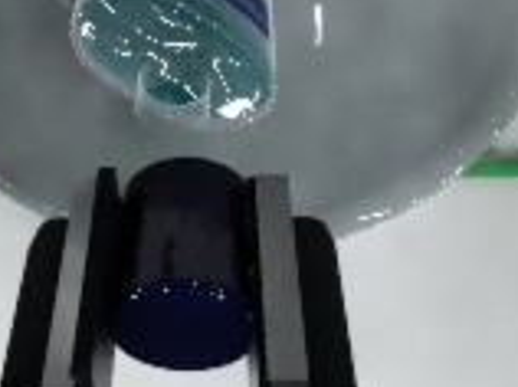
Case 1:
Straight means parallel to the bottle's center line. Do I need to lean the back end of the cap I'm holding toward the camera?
No.

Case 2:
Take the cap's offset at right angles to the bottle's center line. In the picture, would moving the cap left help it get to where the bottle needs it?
Yes

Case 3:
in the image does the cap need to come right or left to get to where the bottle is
left
